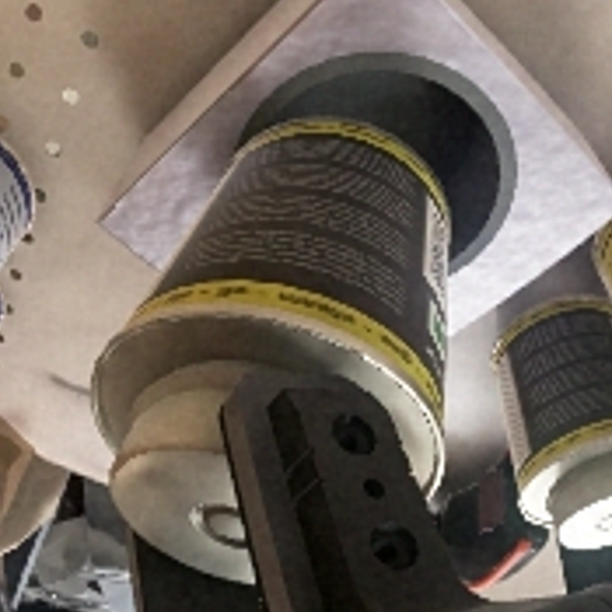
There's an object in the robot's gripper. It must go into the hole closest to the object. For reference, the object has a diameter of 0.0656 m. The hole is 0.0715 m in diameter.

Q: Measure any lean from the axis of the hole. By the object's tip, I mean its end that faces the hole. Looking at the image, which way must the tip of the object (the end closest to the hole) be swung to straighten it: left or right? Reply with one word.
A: left

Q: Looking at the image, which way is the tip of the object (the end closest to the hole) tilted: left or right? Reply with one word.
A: right
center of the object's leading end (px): (330, 225)

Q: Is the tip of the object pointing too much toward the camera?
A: No

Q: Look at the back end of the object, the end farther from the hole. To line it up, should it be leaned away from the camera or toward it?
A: Away
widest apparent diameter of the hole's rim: 251 px
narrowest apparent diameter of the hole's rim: 214 px
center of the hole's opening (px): (375, 188)
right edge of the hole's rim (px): (500, 183)

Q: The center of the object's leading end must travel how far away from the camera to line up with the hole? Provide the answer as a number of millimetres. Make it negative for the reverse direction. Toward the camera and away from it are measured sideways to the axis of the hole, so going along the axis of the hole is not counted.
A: -6.0

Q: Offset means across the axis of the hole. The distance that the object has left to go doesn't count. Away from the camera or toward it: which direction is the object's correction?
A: Toward the camera.
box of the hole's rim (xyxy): [249, 70, 500, 285]
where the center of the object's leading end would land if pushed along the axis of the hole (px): (331, 207)
